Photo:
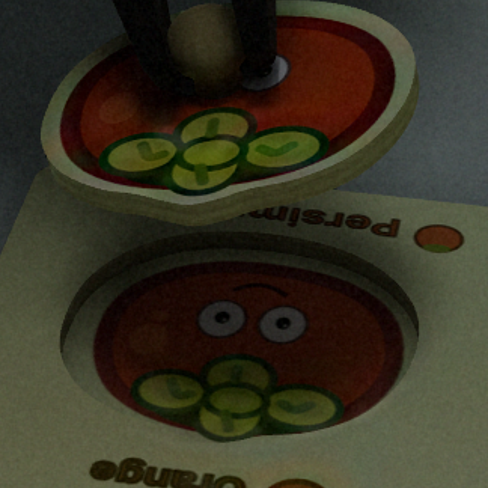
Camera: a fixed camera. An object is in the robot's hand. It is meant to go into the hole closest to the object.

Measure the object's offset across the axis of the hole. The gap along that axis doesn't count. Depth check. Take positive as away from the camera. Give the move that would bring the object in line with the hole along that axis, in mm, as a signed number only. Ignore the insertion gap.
-2.1
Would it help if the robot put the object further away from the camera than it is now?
No
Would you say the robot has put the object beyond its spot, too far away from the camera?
Yes
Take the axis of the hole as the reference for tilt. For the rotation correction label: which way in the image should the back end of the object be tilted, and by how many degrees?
Right, 10.6°
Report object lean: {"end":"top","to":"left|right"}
{"end":"top","to":"left"}
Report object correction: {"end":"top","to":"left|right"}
{"end":"top","to":"right"}
